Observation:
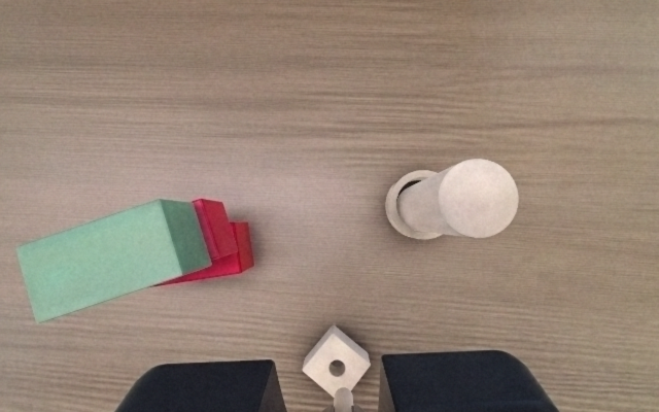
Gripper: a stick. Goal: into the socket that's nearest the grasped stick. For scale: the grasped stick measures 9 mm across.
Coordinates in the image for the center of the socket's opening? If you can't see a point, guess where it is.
(337, 368)
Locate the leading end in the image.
(343, 397)
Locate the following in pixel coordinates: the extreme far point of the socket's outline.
(337, 376)
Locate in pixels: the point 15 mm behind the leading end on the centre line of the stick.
(343, 409)
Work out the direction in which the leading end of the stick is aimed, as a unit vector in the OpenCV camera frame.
[0.04, 0.20, 0.98]
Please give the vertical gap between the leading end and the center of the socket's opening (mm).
32.9 mm
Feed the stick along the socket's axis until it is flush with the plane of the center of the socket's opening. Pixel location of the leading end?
(342, 367)
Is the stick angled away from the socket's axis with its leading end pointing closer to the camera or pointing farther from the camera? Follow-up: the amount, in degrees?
farther, 9 degrees
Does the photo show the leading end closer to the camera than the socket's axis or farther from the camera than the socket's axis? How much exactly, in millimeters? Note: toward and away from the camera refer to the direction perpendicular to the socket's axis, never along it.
closer, 0.9 mm
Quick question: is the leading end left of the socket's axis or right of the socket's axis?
right
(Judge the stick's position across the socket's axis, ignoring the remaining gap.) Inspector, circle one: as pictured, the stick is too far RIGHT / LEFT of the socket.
Right
